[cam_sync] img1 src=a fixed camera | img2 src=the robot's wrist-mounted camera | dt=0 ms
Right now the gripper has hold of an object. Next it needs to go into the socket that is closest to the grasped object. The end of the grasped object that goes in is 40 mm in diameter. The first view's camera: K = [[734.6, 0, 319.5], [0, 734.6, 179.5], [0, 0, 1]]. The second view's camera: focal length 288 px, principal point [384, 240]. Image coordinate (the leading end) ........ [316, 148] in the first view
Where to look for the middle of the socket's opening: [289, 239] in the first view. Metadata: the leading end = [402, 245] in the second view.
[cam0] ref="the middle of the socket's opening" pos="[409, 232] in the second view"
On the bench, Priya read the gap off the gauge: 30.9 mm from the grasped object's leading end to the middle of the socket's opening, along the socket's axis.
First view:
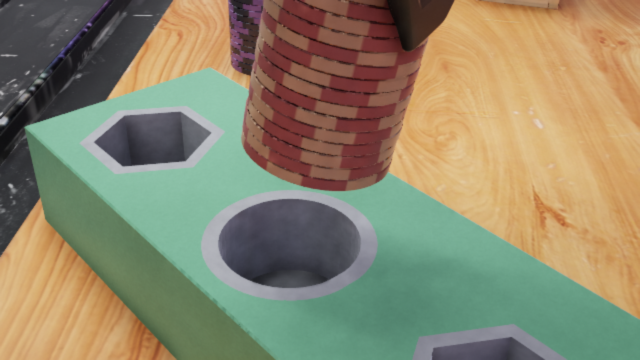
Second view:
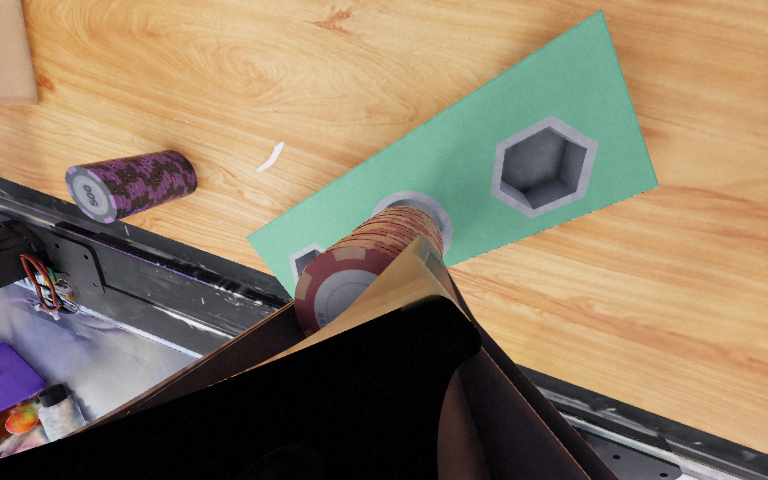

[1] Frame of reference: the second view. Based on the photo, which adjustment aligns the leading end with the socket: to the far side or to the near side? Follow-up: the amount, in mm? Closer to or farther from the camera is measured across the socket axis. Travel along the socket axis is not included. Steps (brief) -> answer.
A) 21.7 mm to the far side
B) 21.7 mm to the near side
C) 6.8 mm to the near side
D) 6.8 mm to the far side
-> The second view: leading end at [402, 245], socket at [409, 232]
The first view: leading end at [316, 148], socket at [289, 239]
Let g be the gap along the axis, d the offset away from the second view's camera, and s the offset to the right in the second view
s ≈ -0.5 mm
In the second view it looks 7.5 mm out along the axis: 0.44 g + 0.9 d = 7.5
In the first view it looks 23.7 mm out along the axis: 0.78 g + 0.12 d - 0.61 s = 23.7
Solving: g = 31.0 mm, d = -6.8 mm
=> D
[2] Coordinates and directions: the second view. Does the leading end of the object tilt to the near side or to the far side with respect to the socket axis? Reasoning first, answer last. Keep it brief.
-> If it were straight, the object would be seen about 29° from end-on
It's seen about 20° from end-on
Its back end leans 29 - 20 = 9° to the near side, so its leading end points to the far side
=> far side
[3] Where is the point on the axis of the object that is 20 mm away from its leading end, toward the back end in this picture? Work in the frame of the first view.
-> [332, 79]
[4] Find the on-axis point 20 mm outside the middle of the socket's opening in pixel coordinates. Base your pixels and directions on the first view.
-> [290, 181]
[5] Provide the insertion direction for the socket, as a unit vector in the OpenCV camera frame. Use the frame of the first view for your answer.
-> [-0.03, 0.83, 0.56]
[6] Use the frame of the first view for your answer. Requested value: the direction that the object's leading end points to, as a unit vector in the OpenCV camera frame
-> [-0.20, 0.83, 0.53]
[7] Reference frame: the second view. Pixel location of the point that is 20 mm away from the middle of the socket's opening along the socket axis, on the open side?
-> [403, 247]
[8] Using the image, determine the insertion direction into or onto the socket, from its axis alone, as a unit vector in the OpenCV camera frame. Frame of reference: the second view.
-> [0.25, -0.43, 0.87]
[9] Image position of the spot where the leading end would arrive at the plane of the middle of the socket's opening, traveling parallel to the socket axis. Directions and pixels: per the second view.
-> [412, 222]
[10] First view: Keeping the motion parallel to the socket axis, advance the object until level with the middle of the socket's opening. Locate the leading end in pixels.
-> [313, 241]
